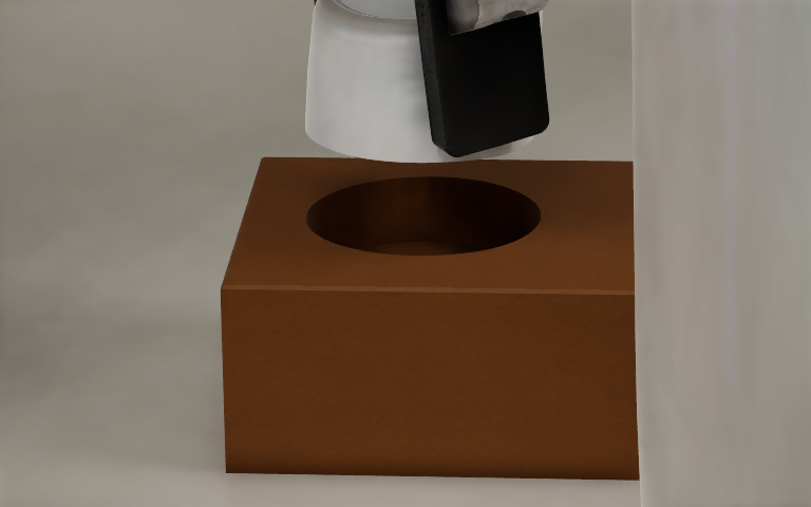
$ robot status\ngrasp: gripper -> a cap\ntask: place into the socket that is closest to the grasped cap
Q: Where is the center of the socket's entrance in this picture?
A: (422, 214)

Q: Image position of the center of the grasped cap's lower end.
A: (419, 129)

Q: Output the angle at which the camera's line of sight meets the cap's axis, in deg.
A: 72°

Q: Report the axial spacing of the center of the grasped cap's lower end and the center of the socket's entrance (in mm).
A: 18 mm

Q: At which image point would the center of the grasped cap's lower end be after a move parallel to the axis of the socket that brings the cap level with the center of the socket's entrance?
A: (420, 218)

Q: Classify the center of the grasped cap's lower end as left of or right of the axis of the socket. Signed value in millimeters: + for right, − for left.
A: -1

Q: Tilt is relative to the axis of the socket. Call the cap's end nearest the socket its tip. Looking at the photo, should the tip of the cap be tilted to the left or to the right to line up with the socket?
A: To the right.

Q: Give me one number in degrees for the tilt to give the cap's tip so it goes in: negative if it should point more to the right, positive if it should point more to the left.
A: -2°

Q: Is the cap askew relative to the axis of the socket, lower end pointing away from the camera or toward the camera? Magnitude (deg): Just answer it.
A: 0°

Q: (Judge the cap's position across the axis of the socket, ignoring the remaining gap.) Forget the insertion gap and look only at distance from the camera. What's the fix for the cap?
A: Move it away from the camera.
